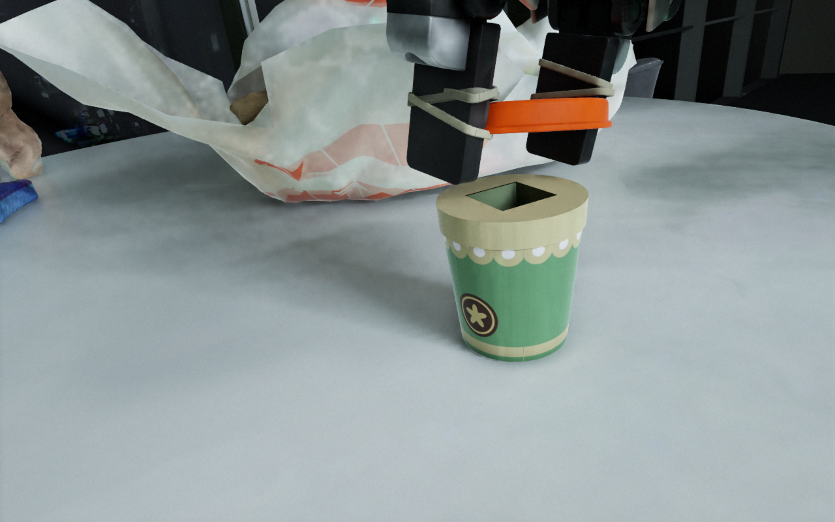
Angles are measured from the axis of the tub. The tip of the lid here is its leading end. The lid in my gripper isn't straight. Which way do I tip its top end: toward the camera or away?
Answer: Toward the camera.
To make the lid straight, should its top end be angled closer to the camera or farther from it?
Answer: It should be angled closer to the camera.
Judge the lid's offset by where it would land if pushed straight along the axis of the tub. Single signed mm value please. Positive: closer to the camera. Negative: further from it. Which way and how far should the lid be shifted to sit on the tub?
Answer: -2
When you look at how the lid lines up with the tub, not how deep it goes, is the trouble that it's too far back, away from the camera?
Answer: No
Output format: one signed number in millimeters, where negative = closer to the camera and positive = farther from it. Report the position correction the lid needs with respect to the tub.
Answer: 2
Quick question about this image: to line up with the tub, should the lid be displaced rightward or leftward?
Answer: It should be displaced leftward.
